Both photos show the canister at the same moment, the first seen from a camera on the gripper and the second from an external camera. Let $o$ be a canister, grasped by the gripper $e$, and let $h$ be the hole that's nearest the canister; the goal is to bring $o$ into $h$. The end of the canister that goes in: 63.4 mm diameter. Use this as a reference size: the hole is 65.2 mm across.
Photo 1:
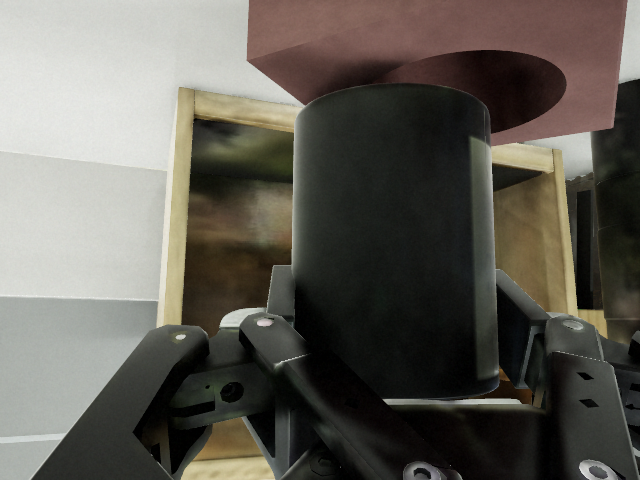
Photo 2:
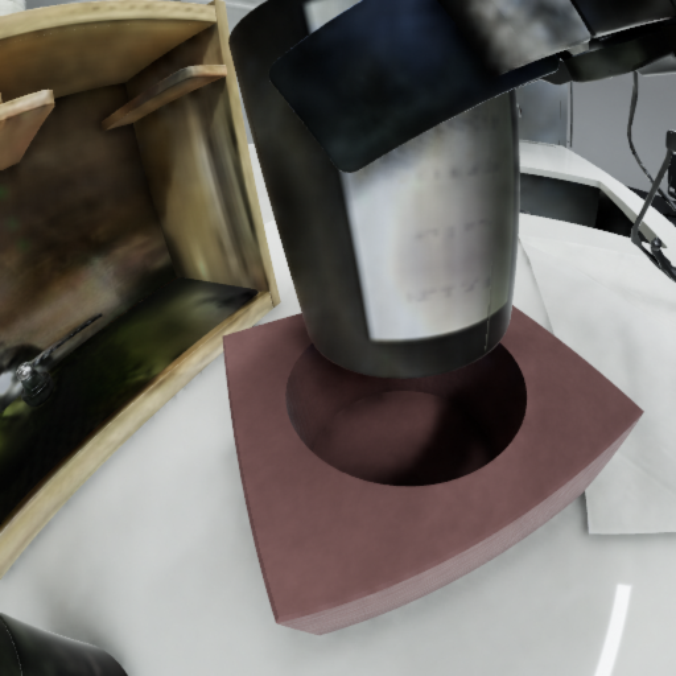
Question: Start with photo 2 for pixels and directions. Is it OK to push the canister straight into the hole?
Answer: Not yet. Swing the canister's back end 4.1 degrees right, pivoting on its leading end. Move the canister 22.7 mm closer to the camera. Then slide it straight in.
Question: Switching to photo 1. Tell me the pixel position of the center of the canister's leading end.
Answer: (389, 118)
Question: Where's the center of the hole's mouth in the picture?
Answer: (457, 103)
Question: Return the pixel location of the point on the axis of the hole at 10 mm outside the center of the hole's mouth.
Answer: (458, 132)
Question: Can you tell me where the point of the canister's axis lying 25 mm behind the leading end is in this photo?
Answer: (389, 193)
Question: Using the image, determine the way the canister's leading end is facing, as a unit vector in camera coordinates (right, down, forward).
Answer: [0.01, -1.00, 0.09]
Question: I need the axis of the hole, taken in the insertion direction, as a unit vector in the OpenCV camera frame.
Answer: [0.01, -0.99, 0.17]
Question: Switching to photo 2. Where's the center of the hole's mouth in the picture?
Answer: (407, 376)
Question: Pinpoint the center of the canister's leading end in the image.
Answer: (408, 312)
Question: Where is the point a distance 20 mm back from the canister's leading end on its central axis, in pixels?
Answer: (402, 252)
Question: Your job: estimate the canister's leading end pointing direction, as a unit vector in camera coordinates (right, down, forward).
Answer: [0.18, 0.80, 0.58]
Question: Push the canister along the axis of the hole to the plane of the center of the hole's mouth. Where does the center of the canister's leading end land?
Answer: (408, 327)
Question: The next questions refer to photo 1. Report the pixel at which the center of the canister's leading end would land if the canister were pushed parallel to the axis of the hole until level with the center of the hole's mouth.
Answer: (389, 102)
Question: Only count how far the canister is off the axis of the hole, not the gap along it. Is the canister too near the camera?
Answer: Yes
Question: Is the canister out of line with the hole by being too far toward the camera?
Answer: Yes
